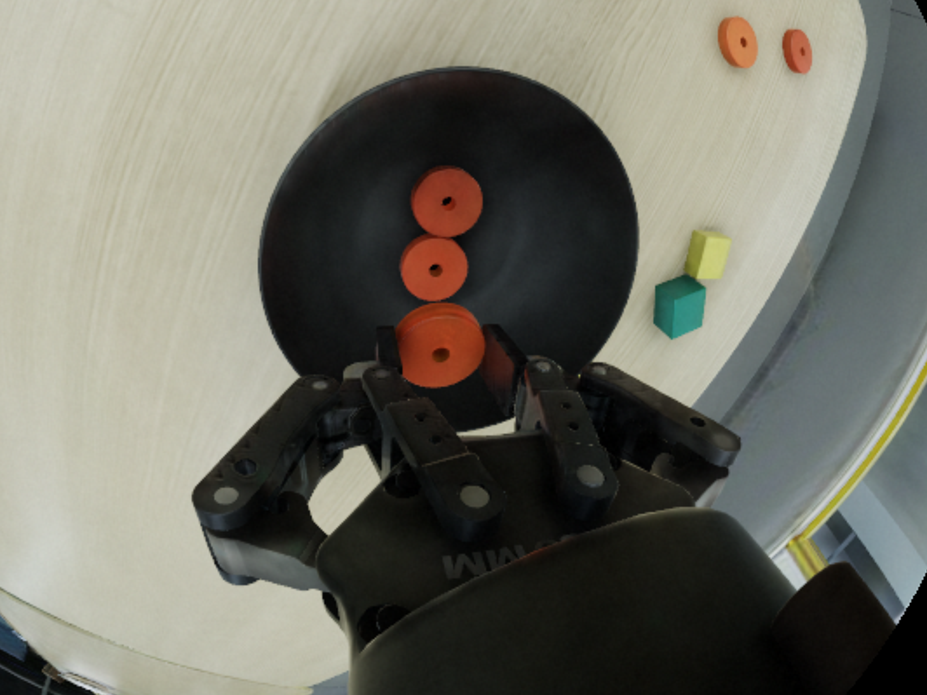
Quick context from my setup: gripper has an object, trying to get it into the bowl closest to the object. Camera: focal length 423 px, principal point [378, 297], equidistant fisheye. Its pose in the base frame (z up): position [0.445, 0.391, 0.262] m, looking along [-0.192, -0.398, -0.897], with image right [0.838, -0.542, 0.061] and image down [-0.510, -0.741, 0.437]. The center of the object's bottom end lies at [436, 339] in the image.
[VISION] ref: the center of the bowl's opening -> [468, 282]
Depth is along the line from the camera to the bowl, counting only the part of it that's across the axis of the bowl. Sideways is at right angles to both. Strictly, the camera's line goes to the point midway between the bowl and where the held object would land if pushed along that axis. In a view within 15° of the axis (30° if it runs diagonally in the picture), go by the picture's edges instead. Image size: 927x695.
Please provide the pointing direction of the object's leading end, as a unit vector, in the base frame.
[0.05, 0.07, -1.00]
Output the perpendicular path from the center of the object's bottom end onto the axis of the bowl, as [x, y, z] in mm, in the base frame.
[23.1, 10.9, 0.0]
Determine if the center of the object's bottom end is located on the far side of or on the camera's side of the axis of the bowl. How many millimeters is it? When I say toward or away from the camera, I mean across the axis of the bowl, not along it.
far side, 13.4 mm
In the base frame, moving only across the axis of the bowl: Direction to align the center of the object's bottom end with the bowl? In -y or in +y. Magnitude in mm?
+y, 10.9 mm
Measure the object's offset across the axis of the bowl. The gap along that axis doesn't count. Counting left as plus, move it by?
-21.7 mm
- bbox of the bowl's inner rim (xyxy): [262, 70, 635, 432]
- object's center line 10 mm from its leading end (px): [440, 354]
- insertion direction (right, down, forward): [-0.06, -0.44, 0.90]
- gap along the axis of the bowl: 7.9 mm
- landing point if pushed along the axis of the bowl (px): [433, 329]
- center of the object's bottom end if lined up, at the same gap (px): [473, 290]
